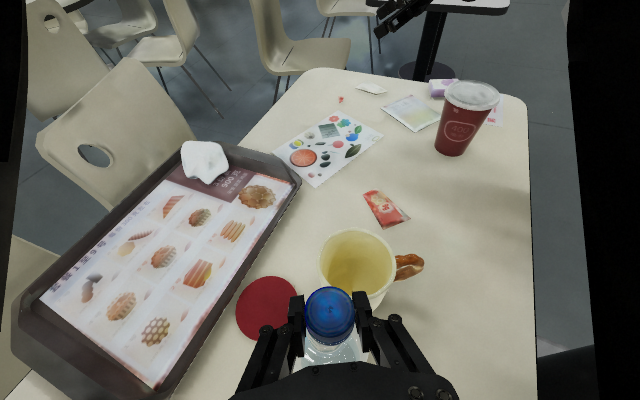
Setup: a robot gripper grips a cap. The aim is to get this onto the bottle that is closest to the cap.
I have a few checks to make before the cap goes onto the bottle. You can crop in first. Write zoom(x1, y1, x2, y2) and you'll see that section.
zoom(280, 260, 380, 360)
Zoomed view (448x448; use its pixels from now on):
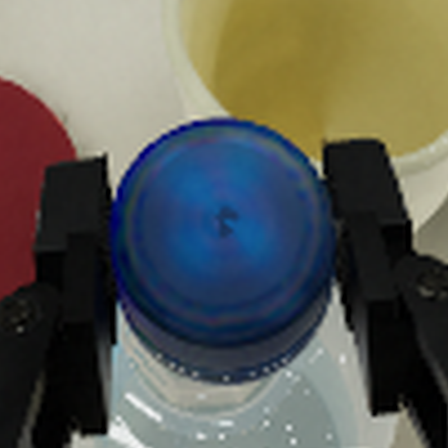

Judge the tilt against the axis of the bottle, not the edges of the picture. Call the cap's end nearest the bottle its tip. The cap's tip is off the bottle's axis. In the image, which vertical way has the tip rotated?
Down

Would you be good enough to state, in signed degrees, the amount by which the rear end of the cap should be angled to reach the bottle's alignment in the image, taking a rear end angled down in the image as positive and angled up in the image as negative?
+6°

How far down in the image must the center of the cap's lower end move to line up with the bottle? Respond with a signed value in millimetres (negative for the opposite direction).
2.5
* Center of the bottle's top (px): (202, 296)
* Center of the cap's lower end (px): (223, 267)
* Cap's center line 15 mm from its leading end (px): (222, 226)
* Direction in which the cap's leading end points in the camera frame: [0.04, 0.70, 0.72]

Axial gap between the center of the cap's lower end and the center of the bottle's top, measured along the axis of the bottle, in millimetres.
Unclear when looking along the axis: probably 0 to 18 mm. A side view would settle it.
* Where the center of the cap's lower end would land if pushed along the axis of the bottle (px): (224, 277)
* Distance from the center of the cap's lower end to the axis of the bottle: 4.2 mm
